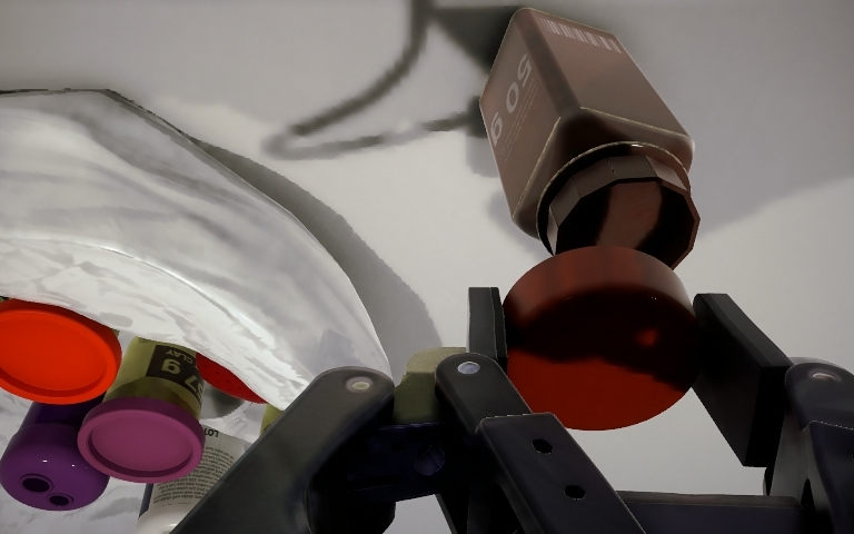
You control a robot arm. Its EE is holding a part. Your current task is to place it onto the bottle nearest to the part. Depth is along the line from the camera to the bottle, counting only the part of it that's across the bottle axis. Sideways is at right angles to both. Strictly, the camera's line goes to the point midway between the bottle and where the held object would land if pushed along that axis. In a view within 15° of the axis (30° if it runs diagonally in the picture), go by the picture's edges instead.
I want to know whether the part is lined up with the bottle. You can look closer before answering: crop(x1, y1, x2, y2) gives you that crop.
crop(380, 30, 820, 470)
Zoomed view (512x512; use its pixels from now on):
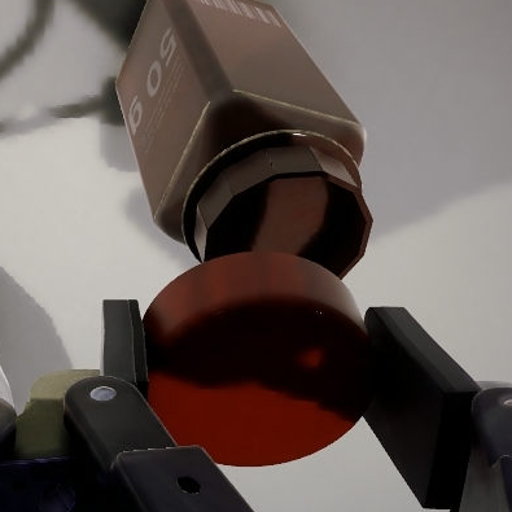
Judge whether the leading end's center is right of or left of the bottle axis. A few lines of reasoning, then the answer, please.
Leading end at (247, 341), bottle at (287, 243)
Gap along the axis ≈ 26.3 mm
Pushed straight on, it lands at (218, 260)
Its miss has a component of 70.6 px left
Scale that way ≈ 4.59 px/mm
Offset = 70.6 / 4.59 = 15.4 mm
Answer: Left
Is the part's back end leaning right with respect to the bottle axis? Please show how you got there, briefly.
Leading end at (247, 341)
10 mm back along its center line: (255, 375)
If it were straight, that would be at (260, 377)
The difference has a component of 4.0 px left
At about 5.34 px/mm, that's 4.0 / 5.34 = 0.7 mm
Its back end leans asin(0.7 / 10) = 4° that way, so its leading end points right
Answer: No
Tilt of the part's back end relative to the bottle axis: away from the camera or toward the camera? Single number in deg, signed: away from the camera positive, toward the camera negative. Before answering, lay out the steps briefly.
If it were straight, the part would be seen about 47° from end-on
It's seen about 41° from end-on
Its back end leans 47 - 41 = 6° toward the camera, so its leading end points away from the camera
Answer: -6
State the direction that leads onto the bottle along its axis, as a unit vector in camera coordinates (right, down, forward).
[-0.07, -0.63, 0.77]
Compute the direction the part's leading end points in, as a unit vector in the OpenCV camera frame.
[0.05, -0.57, 0.82]
